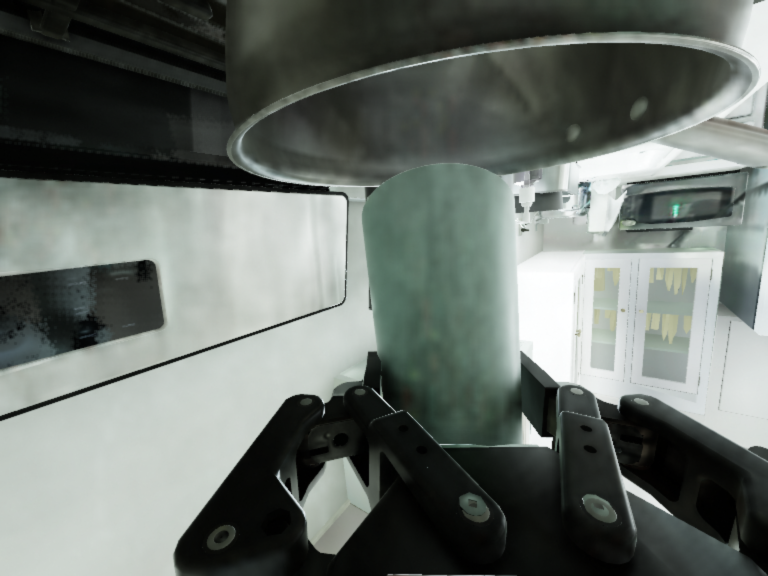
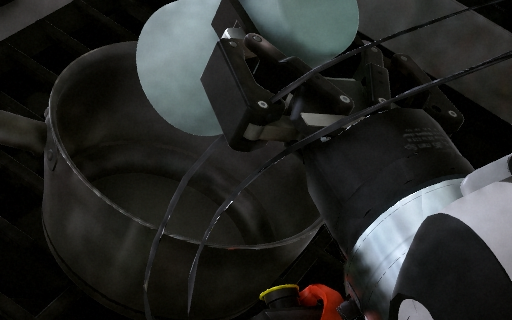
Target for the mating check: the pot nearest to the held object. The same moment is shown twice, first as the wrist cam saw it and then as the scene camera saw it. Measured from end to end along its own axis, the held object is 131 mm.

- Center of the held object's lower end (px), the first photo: (435, 219)
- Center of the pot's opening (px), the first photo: (447, 156)
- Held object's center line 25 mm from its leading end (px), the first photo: (438, 255)
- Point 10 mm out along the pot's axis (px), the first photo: (448, 178)
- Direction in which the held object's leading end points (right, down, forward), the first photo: [0.00, -0.91, 0.41]
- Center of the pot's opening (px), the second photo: (200, 135)
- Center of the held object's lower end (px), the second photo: (198, 68)
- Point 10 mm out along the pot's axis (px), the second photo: (204, 123)
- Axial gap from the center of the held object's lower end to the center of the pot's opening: 28.7 mm
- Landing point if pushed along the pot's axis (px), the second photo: (185, 102)
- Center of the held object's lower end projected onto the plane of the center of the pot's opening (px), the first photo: (432, 169)

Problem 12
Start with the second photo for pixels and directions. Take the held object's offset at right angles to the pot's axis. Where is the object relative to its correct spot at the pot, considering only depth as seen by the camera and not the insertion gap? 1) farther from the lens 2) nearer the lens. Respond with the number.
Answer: 1

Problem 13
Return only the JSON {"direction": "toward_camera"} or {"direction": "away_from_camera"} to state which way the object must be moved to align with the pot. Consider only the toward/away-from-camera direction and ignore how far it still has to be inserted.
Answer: {"direction": "toward_camera"}

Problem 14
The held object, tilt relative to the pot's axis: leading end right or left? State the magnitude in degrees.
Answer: 22.7° left

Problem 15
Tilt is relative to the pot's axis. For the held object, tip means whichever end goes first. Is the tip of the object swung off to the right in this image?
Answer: No.

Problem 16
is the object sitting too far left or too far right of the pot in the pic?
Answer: too far left

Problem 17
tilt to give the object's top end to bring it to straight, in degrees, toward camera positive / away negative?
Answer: -27.9°

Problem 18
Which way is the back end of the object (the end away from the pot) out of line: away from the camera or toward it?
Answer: Toward it
